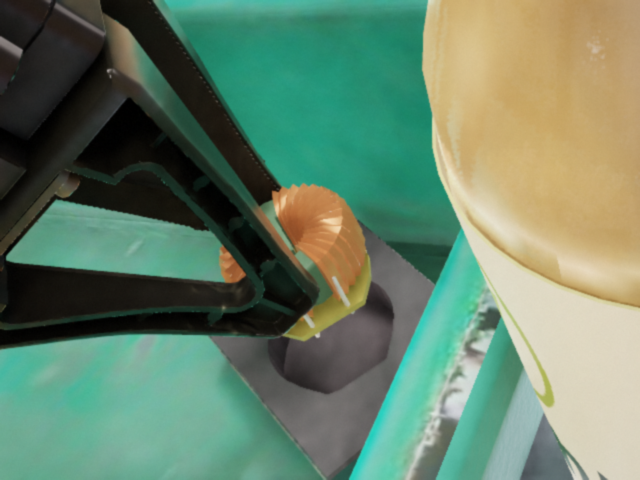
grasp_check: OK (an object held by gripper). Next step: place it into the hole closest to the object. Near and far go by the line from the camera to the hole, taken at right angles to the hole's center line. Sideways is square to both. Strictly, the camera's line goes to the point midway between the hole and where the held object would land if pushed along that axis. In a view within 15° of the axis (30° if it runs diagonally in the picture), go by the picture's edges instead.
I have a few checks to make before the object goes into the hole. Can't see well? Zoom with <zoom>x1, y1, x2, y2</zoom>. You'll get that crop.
<zoom>140, 160, 460, 480</zoom>
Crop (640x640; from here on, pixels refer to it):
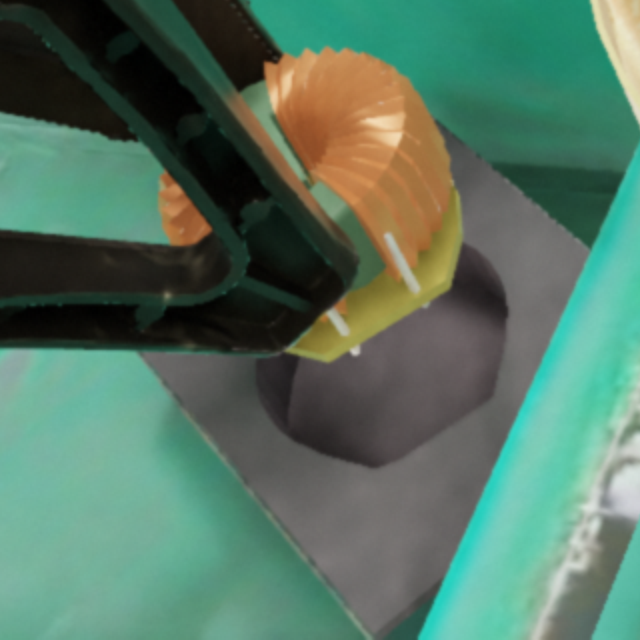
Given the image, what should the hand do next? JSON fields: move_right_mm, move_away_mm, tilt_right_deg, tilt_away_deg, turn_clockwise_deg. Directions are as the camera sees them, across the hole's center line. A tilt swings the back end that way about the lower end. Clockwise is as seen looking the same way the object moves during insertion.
{"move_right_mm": -2.0, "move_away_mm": 1.1, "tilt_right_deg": 0, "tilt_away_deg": 0, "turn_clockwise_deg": 0}
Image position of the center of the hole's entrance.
(379, 338)
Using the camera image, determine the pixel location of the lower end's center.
(335, 234)
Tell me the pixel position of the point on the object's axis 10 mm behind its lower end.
(298, 176)
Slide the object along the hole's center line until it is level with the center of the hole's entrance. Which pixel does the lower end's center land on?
(397, 335)
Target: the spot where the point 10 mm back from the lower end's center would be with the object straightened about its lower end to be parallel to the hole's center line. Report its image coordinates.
(299, 175)
